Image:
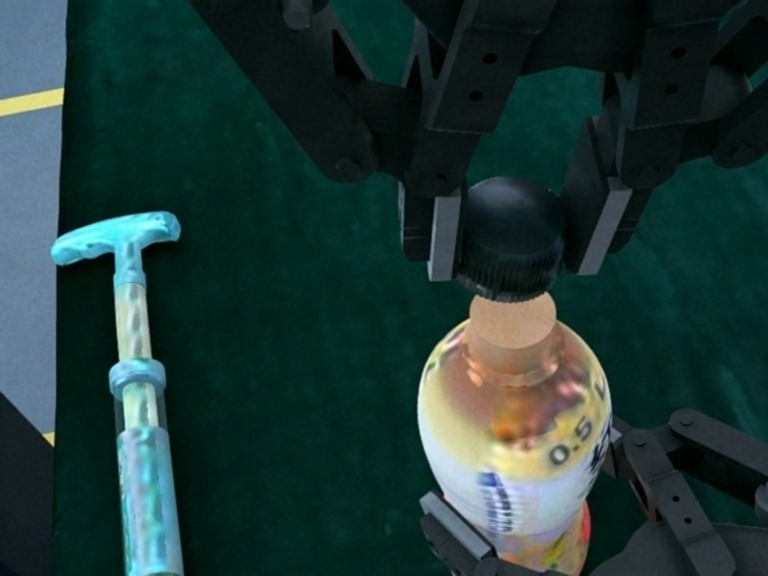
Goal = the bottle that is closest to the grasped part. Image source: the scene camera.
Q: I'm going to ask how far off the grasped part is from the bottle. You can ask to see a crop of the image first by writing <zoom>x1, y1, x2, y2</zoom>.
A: <zoom>380, 180, 620, 420</zoom>
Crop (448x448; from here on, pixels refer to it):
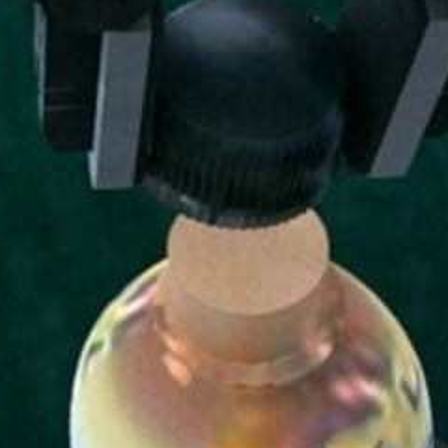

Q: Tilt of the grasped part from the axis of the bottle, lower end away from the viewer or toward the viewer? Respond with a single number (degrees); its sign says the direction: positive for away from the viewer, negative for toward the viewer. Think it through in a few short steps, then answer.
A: Lower end at [233, 145]
10 mm back along its center line: [241, 98]
If it were straight, that would be at [232, 101]
The difference has a component of 2.4 px away from the viewer
At about 5.68 px/mm, that's 2.4 / 5.68 = 0.4 mm
Its tail end leans asin(0.4 / 10) = 2° that way, so its lower end points toward the viewer
So: -2

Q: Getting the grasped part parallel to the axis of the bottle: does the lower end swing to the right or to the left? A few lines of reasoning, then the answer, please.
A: Lower end at [233, 145]
10 mm back along its center line: [241, 98]
If it were straight, that would be at [232, 101]
The difference has a component of 9.6 px to the right
At about 7.4 px/mm, that's 9.6 / 7.4 = 1.3 mm
Its tail end leans asin(1.3 / 10) = 7° that way, so its lower end points to the left
So: right

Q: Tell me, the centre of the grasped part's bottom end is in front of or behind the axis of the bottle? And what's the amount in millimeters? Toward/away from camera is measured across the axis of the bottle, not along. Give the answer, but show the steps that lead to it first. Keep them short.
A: Lower end at [233, 145], bottle at [247, 247]
Gap along the axis ≈ 27.4 mm
Pushed straight on, it lands at [235, 254]
Its miss has a component of 7.2 px toward the viewer
Scale that way ≈ 5.35 px/mm
Offset = 7.2 / 5.35 = 1.3 mm
So: 1.3 mm in front
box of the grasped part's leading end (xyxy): [127, 68, 339, 230]
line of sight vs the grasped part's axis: 41°
